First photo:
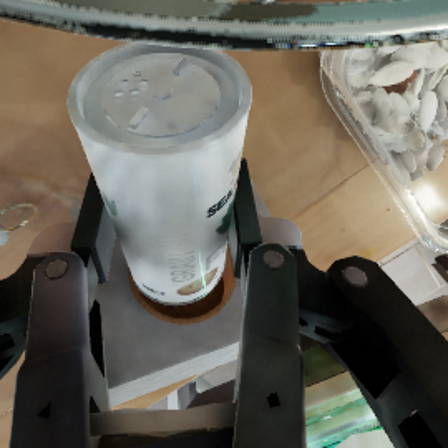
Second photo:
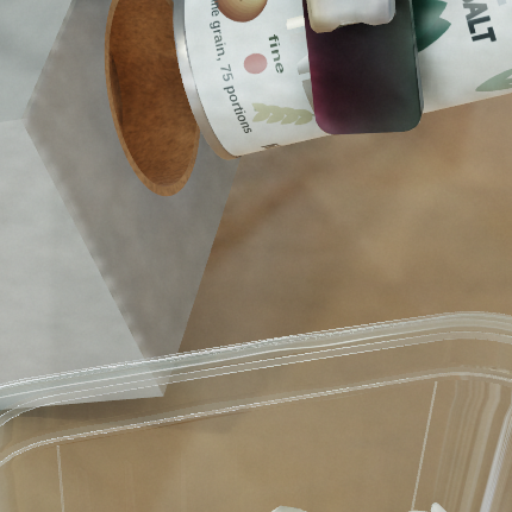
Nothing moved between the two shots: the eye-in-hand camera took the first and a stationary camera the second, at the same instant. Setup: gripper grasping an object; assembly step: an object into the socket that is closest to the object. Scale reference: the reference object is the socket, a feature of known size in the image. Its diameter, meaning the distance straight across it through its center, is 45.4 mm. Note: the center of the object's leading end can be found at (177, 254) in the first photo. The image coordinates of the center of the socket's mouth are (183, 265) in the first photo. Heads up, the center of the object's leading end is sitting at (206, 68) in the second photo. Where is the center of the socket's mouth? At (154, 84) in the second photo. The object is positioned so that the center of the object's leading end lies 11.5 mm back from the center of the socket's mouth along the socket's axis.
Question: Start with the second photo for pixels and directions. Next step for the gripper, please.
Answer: Swing the object's tail end 5° down in the image and 7° toward the camera, pivoting on its leading end. Shift the object 1.8 mm down in the image and 3.3 mm toward the camera. Then push it straight in.
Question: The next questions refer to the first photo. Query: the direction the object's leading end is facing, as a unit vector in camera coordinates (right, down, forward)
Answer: [-0.01, 0.66, 0.75]
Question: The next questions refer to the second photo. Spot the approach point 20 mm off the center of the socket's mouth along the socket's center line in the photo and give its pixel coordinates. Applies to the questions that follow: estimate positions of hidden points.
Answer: (237, 72)
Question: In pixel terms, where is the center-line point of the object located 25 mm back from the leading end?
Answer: (314, 42)
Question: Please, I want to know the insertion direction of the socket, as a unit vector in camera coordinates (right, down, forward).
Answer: [-0.89, 0.10, 0.45]
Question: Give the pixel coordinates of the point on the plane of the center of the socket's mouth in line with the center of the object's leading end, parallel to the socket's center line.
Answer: (159, 76)
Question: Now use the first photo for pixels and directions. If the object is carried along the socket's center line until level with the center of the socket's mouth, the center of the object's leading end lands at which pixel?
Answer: (175, 266)
